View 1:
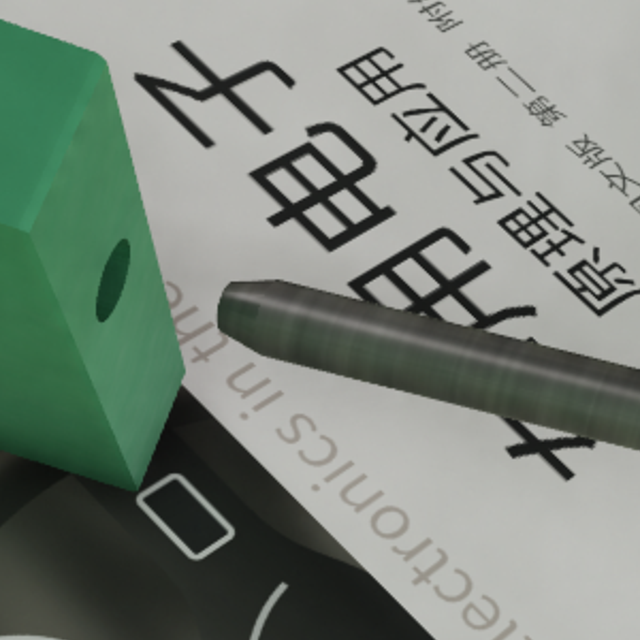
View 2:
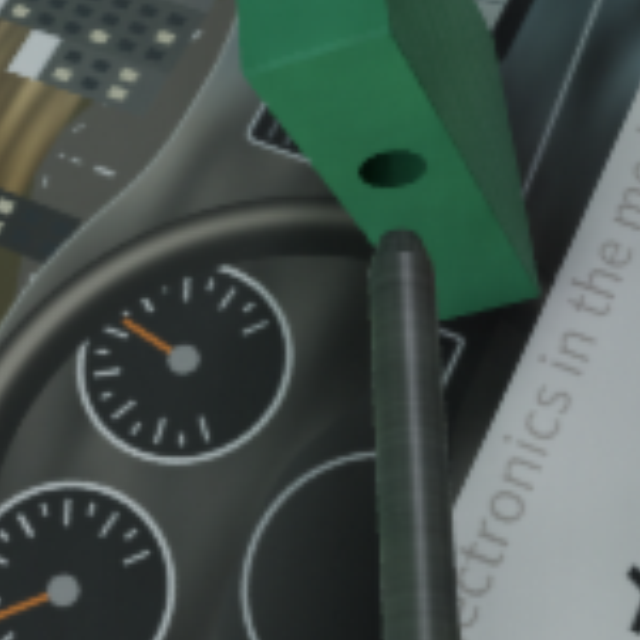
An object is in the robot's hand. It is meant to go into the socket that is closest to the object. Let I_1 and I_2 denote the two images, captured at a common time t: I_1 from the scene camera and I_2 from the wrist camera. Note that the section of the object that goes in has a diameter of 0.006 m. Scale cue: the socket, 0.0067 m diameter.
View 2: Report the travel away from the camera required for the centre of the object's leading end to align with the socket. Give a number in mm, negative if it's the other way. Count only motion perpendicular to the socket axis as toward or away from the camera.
1.7
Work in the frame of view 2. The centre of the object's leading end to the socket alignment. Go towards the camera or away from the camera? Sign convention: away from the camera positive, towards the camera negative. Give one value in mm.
1.7
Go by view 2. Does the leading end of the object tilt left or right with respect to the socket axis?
right
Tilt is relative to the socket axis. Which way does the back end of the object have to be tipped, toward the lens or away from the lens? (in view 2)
Away from the lens
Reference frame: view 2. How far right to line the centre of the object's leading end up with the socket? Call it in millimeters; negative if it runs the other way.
0.2
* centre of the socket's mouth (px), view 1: [113, 280]
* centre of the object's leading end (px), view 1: [228, 307]
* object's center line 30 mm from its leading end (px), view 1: [603, 401]
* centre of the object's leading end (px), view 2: [400, 242]
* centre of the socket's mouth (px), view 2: [392, 169]
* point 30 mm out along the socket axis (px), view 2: [430, 458]
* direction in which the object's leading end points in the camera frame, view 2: [-0.04, -0.83, 0.56]
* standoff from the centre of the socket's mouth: 9.1 mm
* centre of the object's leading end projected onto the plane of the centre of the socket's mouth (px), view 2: [389, 160]
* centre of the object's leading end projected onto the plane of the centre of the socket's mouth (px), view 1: [111, 268]
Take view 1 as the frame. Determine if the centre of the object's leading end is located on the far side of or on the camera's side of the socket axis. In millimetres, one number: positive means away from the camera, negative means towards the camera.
-1.5
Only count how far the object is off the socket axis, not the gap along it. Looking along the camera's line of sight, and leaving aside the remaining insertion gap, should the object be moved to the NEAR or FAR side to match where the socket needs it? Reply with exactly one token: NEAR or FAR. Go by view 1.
FAR
